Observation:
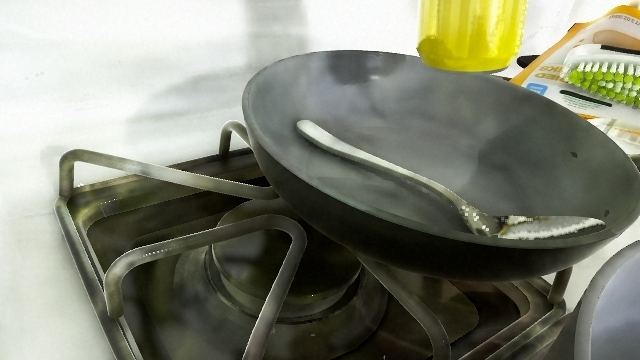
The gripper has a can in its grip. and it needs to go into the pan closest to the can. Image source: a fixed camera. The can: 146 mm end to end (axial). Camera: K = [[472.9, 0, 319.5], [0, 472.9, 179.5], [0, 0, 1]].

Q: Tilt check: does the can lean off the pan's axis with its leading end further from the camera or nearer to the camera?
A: nearer
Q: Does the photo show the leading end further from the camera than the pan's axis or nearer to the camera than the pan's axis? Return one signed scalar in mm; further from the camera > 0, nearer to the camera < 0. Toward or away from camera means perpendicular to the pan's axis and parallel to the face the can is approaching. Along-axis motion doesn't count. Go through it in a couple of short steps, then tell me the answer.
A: Leading end at [464, 64], pan at [436, 118]
Gap along the axis ≈ 21.7 mm
Pushed straight in, it lands at [453, 99]
Its miss has a component of 22.4 px further from the camera
Scale that way ≈ 0.67 px/mm
Offset = 22.4 / 0.67 = 33.4 mm
=> +33.4
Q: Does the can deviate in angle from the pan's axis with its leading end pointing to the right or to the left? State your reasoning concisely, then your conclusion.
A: Leading end at [464, 64]
30 mm back along its center line: [470, 8]
If it were straight, that would be at [482, 10]
The difference has a component of 11.3 px to the left
At about 1.91 px/mm, that's 11.3 / 1.91 = 5.9 mm
Its top leans asin(5.9 / 30) = 11° that way, so its leading end points to the right
=> right
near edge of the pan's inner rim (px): [401, 220]
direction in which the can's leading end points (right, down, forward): [0.04, 0.88, 0.47]
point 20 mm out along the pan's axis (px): [446, 83]
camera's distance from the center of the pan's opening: 26.5 cm
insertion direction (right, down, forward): [-0.14, 0.82, 0.55]
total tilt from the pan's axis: 12 degrees
